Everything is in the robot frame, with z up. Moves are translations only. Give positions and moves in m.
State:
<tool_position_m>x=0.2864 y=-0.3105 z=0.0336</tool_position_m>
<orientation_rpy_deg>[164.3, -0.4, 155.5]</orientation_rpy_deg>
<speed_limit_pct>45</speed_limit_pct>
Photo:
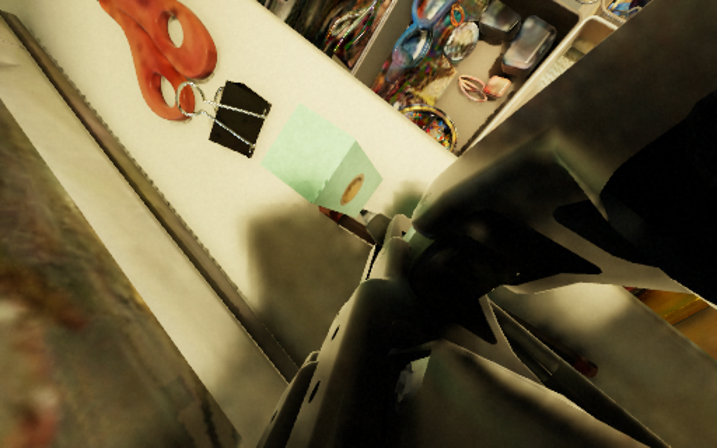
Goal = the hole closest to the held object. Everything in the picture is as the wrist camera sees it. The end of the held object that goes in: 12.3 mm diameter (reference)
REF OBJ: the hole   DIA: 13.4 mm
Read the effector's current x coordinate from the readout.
0.2864 m

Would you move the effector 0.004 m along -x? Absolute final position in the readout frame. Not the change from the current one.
x=0.2824 y=-0.3105 z=0.0336
